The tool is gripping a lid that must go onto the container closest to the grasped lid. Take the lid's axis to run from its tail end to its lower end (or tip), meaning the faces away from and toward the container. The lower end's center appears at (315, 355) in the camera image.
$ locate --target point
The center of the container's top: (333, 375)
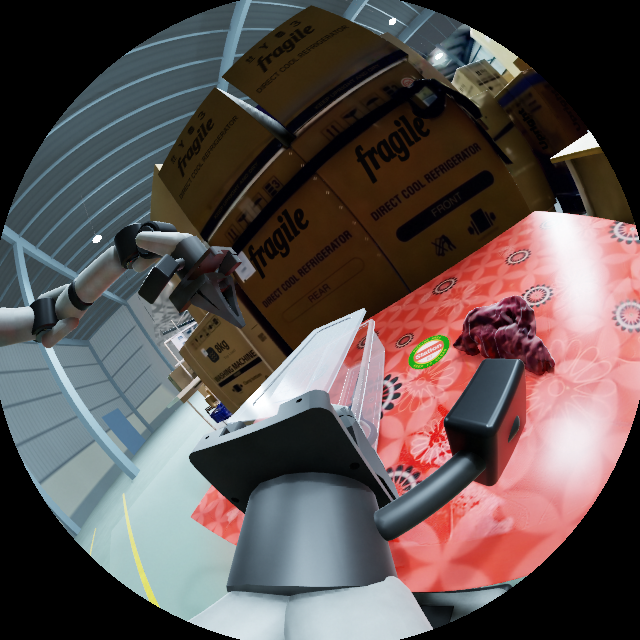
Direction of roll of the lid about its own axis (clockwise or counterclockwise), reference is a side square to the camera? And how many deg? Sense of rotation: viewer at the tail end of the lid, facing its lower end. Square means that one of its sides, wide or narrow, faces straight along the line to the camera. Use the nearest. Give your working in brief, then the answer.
Across its lower end, its midline runs from (284, 366) to (352, 341)
Square to the camera, that would run from (279, 375) to (351, 334)
So it's rolled about 31° clockwise
So: 31° clockwise

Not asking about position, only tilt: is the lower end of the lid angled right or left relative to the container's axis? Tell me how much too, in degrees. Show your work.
Lower end at (315, 355)
10 mm back along its center line: (312, 349)
If it were straight, that would be at (311, 350)
The difference has a component of 1.3 px right
At about 0.72 px/mm, that's 1.3 / 0.72 = 1.8 mm
Its tail end leans asin(1.8 / 10) = 10° that way, so its lower end points left
So: 10° left

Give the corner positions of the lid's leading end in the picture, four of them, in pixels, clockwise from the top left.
(315, 332), (366, 310), (316, 416), (227, 428)

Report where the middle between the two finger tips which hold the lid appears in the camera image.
(313, 404)

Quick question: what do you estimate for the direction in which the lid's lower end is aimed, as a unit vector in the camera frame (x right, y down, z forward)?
[0.47, 0.87, 0.14]

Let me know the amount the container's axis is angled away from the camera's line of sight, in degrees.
67

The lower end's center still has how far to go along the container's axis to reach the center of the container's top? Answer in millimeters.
40.8 mm

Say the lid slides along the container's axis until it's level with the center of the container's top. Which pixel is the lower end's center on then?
(333, 375)
